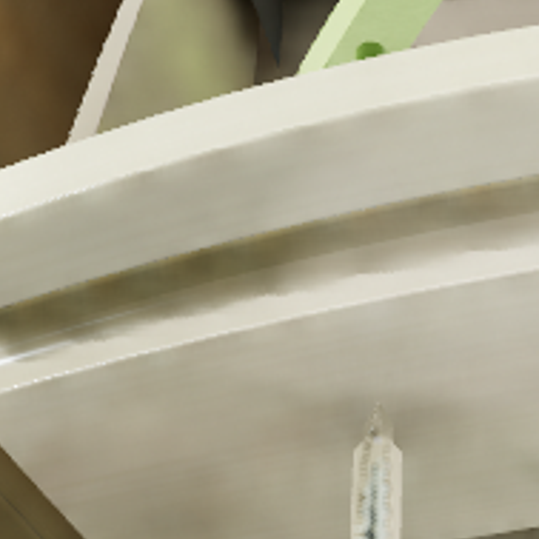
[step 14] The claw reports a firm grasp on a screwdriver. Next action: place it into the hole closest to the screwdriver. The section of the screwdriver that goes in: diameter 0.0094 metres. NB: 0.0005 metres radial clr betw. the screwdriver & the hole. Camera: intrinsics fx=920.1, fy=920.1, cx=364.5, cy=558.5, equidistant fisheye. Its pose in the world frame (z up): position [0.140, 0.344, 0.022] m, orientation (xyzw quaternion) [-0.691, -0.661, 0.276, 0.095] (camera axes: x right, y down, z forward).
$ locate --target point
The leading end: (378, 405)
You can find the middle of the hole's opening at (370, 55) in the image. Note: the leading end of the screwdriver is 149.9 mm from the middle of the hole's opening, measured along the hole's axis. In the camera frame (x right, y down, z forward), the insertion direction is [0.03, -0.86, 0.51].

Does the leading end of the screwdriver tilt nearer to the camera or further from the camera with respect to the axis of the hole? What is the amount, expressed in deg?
7° nearer

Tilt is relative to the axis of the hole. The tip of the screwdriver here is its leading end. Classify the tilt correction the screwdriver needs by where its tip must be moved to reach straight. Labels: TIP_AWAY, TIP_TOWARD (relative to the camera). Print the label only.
TIP_AWAY

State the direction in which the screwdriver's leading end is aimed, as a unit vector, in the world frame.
[-0.99, 0.03, 0.11]

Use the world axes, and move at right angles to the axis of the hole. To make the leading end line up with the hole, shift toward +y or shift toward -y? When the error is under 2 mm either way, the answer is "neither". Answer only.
-y

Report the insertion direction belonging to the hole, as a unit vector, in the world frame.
[-1.00, 0.00, 0.00]

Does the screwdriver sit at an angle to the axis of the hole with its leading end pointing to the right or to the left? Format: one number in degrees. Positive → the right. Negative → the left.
0

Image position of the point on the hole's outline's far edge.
(370, 68)

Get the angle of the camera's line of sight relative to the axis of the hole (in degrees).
28

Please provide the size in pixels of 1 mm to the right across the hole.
3.1

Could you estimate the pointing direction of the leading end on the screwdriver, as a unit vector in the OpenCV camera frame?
[0.03, -0.91, 0.41]

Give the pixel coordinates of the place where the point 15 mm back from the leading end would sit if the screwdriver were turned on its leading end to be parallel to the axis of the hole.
(377, 463)
